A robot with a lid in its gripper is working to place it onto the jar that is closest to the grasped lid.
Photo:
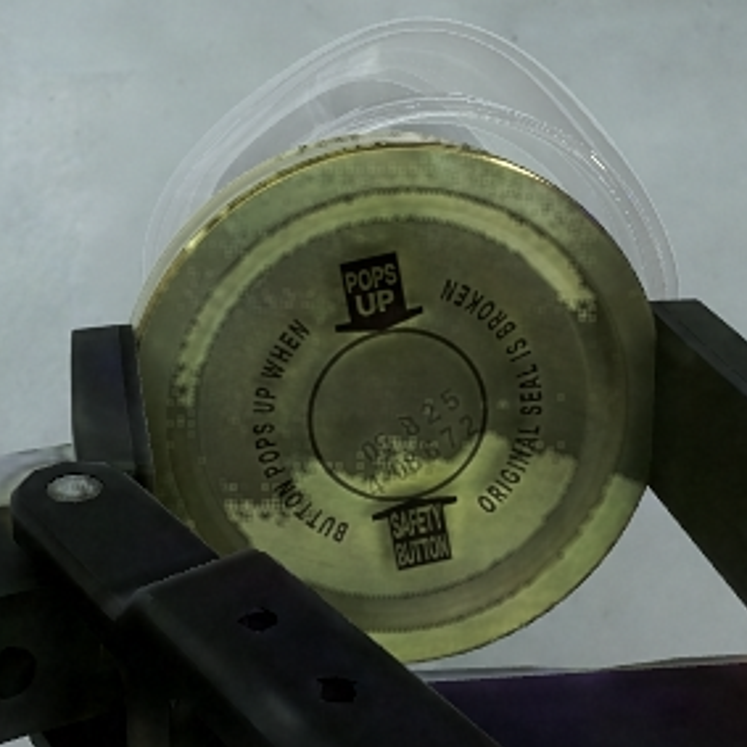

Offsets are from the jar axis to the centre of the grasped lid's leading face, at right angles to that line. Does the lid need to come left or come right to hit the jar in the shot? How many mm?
Right, 10.8 mm
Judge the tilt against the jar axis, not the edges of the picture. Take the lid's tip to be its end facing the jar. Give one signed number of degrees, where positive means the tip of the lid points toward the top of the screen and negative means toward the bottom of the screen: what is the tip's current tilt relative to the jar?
6
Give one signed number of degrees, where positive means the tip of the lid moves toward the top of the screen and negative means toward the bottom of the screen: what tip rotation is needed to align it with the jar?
-6
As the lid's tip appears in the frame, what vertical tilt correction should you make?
Tip tilted down
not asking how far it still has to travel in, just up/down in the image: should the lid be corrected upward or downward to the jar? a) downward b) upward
b
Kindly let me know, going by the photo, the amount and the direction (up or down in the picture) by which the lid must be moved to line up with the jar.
Up, 7.0 mm
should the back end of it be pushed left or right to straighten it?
left
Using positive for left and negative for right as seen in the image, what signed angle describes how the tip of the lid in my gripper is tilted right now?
7°
